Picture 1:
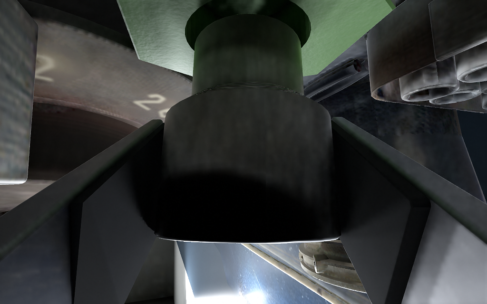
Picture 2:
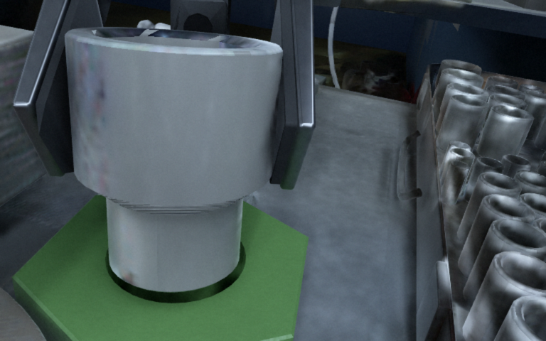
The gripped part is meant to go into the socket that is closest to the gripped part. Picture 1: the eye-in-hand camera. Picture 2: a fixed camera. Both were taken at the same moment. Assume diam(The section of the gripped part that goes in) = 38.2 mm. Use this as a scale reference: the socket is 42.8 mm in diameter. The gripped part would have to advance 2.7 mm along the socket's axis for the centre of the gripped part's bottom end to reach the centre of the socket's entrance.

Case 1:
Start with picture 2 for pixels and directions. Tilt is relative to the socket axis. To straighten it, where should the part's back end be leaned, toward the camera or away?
It should be leaned toward the camera.
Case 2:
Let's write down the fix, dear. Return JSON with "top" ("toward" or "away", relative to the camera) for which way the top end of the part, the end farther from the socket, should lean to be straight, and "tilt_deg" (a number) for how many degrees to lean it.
{"top": "toward", "tilt_deg": 8}
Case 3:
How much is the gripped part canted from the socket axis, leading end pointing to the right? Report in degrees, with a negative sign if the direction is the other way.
+1
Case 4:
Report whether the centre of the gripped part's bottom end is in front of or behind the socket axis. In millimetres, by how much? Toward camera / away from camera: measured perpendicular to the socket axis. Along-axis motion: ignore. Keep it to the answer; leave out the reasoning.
in front, 5 mm
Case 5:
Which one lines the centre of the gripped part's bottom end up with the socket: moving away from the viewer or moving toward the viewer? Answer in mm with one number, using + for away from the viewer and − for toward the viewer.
+5
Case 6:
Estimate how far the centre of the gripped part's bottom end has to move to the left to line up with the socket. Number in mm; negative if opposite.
-1
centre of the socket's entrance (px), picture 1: (247, 38)
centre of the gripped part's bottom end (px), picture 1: (247, 52)
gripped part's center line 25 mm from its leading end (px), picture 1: (247, 115)
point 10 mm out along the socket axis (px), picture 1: (248, 65)
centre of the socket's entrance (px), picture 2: (177, 253)
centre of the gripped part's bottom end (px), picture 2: (176, 256)
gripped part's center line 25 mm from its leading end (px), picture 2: (177, 179)
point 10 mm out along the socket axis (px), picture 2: (178, 227)
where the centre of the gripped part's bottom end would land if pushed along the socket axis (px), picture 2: (175, 262)
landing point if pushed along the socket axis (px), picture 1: (247, 45)
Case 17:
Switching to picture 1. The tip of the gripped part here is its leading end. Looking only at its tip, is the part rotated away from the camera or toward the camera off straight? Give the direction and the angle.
Away from the camera, 8°
